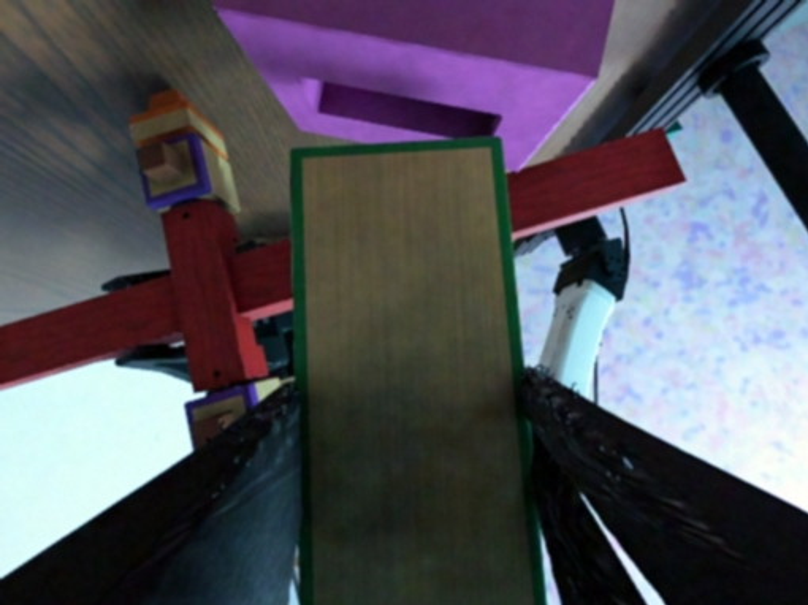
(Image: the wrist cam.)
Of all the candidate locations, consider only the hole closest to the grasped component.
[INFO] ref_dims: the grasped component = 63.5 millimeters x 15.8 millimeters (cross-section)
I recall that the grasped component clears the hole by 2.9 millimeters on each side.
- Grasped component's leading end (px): [396, 154]
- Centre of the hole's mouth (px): [400, 113]
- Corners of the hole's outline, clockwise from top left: [294, 75], [503, 115], [488, 145], [314, 112]
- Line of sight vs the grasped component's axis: 59°
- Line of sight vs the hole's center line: 63°
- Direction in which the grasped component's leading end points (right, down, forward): [-0.06, -0.99, 0.11]
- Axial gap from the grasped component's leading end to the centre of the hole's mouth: 19.8 mm
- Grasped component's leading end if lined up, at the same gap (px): [389, 168]
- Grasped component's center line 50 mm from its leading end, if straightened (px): [366, 308]
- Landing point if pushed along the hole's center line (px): [408, 92]
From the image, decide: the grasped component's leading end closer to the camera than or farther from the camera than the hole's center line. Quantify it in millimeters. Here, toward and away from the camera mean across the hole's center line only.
Closer, 13.7 mm
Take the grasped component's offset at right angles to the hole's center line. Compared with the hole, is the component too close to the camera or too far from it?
Too close
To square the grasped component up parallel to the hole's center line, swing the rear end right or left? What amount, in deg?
Left, 14°
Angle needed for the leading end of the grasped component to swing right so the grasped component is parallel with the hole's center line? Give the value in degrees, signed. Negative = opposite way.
14
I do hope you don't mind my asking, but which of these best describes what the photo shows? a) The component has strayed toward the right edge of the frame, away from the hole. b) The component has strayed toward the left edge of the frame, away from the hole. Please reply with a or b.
a
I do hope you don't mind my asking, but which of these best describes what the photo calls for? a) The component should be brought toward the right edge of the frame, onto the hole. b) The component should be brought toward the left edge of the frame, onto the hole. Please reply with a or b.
b
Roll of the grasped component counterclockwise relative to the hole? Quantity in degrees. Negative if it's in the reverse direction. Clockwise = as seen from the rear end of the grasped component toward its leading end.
-1
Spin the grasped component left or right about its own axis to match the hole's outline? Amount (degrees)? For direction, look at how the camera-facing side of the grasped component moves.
Left, 1°
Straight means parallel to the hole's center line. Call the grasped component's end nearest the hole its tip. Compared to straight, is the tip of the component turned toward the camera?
No
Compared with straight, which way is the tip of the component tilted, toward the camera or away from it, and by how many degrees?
Away from the camera, 11°
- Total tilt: 17°
